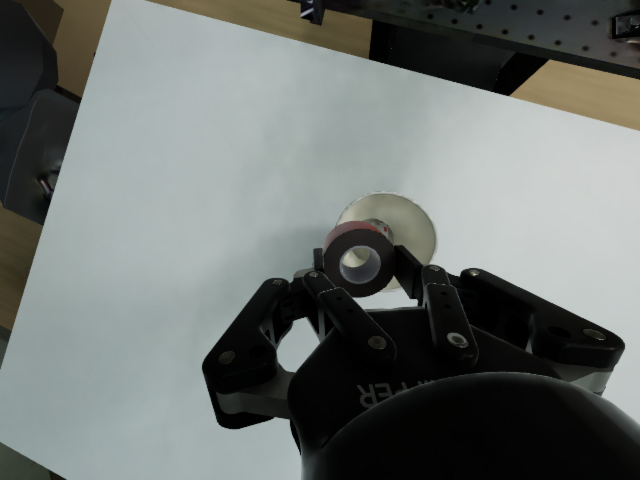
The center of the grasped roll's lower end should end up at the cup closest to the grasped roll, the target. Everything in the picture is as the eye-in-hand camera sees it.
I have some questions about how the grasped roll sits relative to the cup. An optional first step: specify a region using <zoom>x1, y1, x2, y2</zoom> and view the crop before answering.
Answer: <zoom>230, 80, 510, 360</zoom>
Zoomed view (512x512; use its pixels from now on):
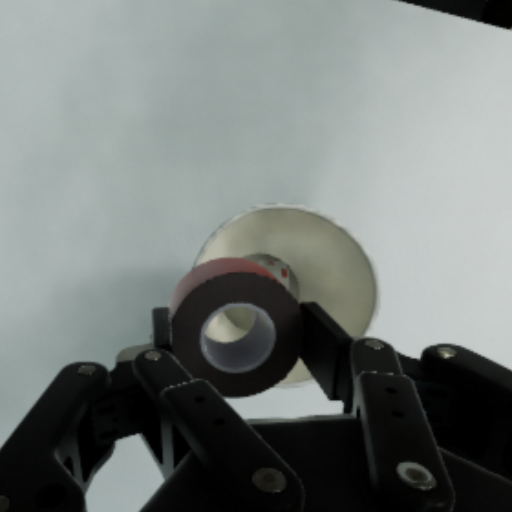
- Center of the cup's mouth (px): (282, 294)
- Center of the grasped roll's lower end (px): (227, 316)
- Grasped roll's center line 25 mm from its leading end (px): (238, 338)
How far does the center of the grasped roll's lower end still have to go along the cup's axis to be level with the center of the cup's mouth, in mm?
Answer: Hard to tell from nearly end-on: roughly 12 to 34 mm. A side view would settle it.
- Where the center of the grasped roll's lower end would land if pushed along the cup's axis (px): (226, 313)
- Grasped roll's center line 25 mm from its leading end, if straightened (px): (228, 319)
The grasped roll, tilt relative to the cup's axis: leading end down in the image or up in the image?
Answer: Up
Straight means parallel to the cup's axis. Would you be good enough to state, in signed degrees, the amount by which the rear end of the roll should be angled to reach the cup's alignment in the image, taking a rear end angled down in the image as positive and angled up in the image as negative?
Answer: -17°
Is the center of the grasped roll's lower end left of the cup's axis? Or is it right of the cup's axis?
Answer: Left
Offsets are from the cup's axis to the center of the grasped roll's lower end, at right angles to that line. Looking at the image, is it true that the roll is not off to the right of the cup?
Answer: Yes
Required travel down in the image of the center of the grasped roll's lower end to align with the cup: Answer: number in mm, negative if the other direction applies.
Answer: -9
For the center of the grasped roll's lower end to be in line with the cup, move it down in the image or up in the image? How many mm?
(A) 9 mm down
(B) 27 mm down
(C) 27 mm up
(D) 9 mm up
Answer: D
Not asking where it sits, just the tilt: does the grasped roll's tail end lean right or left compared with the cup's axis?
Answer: Right
